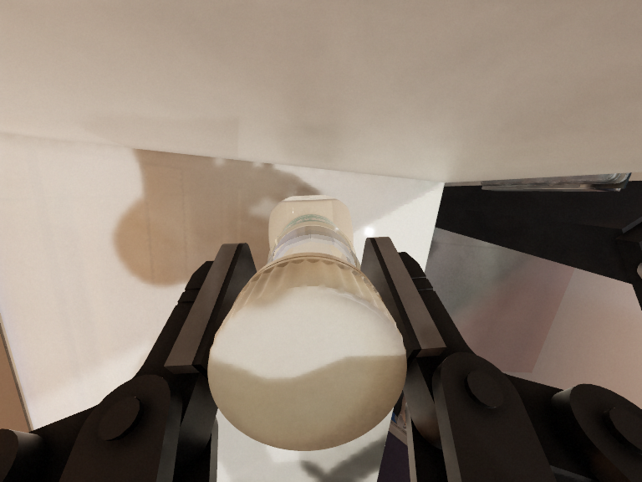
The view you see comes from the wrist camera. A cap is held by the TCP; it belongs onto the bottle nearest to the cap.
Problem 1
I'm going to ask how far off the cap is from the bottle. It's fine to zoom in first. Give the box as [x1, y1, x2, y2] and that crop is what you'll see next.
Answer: [180, 170, 430, 420]
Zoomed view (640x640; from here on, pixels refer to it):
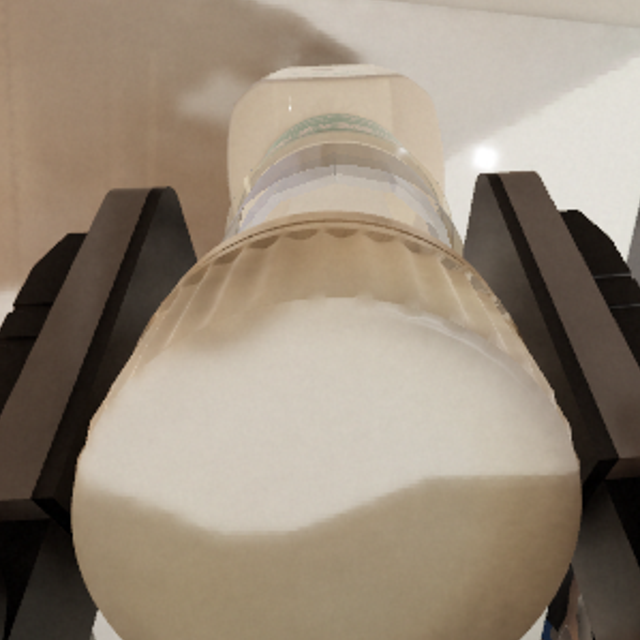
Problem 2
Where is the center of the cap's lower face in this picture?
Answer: (334, 386)
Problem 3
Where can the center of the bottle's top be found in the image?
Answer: (343, 288)
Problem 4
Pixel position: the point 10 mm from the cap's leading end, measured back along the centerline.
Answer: (334, 451)
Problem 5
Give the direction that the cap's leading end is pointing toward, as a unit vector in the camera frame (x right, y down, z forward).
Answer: [-0.05, -0.22, 0.97]
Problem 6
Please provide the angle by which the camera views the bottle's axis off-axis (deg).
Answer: 25
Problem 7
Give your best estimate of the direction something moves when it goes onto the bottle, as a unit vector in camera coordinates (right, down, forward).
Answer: [-0.06, -0.24, 0.97]
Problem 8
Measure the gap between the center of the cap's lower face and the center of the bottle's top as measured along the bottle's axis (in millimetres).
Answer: 21.8
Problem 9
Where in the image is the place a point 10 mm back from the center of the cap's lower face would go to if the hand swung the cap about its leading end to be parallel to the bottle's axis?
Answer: (335, 452)
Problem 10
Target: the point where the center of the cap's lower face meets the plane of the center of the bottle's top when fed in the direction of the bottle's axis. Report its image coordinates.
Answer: (333, 298)
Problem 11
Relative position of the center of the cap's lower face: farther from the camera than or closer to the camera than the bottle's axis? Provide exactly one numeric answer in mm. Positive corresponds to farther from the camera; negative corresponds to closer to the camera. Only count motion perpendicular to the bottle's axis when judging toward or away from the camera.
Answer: 1.5
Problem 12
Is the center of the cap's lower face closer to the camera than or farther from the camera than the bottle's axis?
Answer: farther
